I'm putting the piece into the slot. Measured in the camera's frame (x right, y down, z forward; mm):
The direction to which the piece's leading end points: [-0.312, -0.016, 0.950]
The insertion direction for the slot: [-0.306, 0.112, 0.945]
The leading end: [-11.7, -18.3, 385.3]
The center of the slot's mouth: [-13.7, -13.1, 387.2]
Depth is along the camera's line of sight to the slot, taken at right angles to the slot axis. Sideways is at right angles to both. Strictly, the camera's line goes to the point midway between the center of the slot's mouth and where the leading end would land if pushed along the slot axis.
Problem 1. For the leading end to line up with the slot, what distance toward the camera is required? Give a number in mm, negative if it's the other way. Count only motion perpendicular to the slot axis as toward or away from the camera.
3
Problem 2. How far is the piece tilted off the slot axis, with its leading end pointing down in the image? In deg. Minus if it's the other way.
-7
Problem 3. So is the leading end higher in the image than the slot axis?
Yes
